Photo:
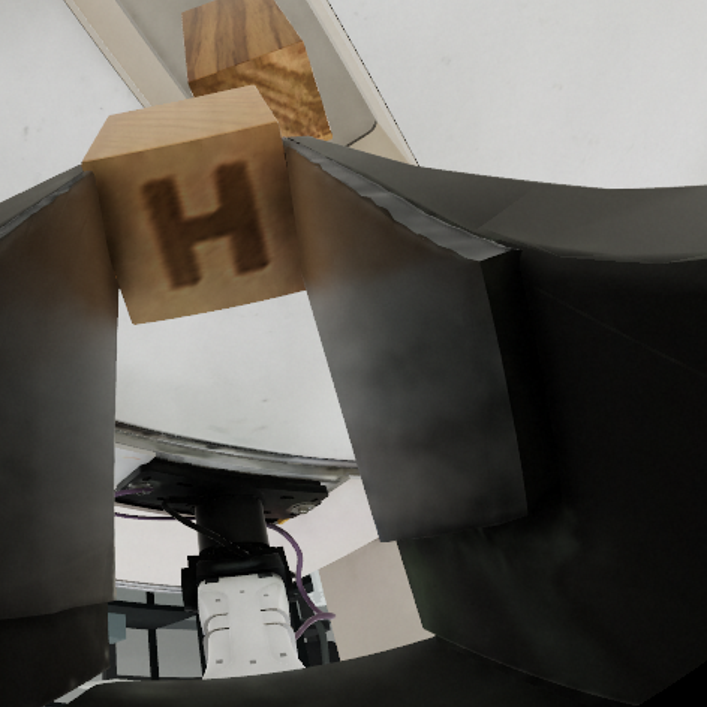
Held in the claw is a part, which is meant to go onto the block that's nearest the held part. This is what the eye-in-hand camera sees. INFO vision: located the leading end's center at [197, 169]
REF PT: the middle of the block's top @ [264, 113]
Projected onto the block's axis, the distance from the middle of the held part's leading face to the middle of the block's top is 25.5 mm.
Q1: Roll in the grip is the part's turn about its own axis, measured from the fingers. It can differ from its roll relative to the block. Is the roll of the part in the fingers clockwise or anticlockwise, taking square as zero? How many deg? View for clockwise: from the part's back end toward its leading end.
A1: Anticlockwise, 5.7 deg

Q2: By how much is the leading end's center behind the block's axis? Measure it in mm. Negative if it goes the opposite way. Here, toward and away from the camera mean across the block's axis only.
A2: -5

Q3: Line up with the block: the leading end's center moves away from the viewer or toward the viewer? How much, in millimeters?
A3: Away, 5 mm

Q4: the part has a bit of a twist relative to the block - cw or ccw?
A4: cw

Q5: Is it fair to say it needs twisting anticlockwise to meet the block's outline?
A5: Yes

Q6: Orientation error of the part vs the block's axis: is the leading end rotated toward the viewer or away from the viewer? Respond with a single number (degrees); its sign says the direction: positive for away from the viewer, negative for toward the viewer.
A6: 13.6

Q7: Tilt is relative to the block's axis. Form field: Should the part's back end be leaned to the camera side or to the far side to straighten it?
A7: The back end should be leaned 13.6° to the far side.

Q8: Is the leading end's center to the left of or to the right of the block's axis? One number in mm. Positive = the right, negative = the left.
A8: -17

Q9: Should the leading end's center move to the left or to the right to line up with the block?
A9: Right

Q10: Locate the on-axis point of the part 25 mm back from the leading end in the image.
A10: [200, 221]

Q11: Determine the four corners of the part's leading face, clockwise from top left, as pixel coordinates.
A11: [107, 114], [254, 83], [282, 218], [144, 247]

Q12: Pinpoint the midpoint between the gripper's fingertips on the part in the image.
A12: [188, 140]

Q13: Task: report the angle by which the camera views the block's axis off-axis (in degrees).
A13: 28.6 deg

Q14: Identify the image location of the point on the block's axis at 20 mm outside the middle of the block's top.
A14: [279, 154]

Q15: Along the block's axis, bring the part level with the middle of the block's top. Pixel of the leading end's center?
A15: [191, 112]
